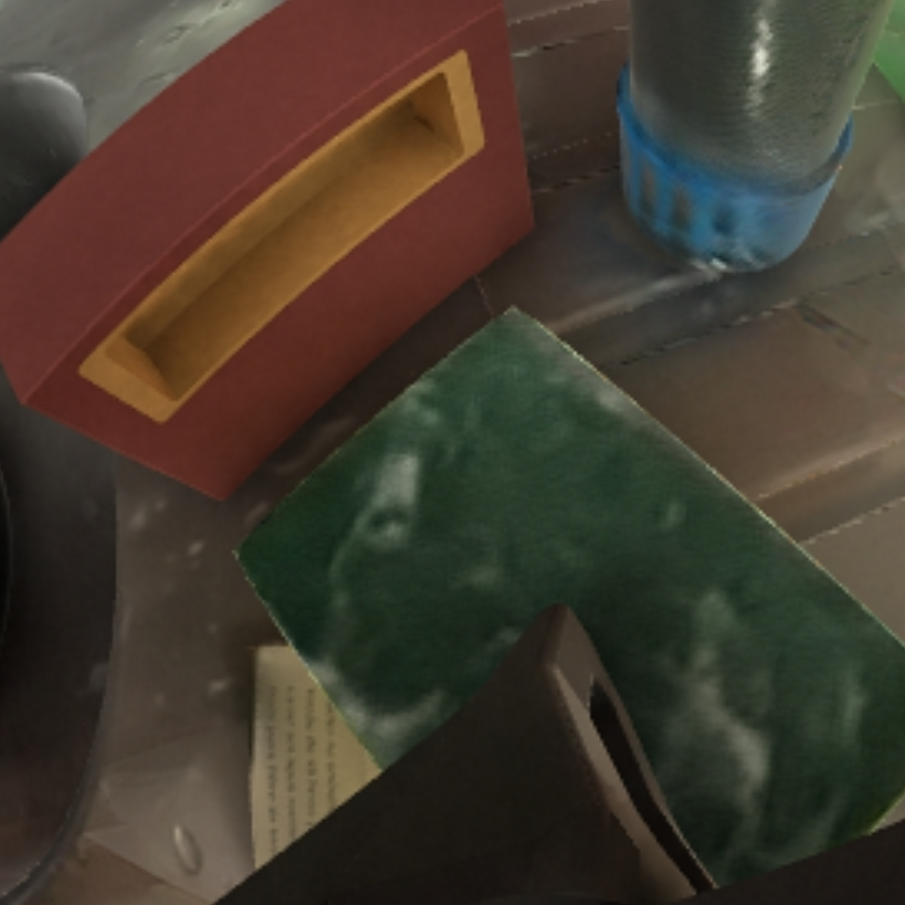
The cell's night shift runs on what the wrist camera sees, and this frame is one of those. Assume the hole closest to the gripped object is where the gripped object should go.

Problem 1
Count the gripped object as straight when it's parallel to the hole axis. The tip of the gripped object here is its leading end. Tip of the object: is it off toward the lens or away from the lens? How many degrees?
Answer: Away from the lens, 13°
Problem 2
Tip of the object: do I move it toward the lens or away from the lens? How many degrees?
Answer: Toward the lens, 13°
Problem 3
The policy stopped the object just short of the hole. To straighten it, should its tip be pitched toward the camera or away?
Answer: Its tip should be pitched toward the camera.
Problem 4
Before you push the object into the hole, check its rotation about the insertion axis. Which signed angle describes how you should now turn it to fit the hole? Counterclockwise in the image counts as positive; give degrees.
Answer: +2°
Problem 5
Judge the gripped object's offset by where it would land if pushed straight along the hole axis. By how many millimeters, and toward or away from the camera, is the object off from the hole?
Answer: 35.1 mm away from the camera.
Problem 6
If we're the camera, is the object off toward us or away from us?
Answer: away from us
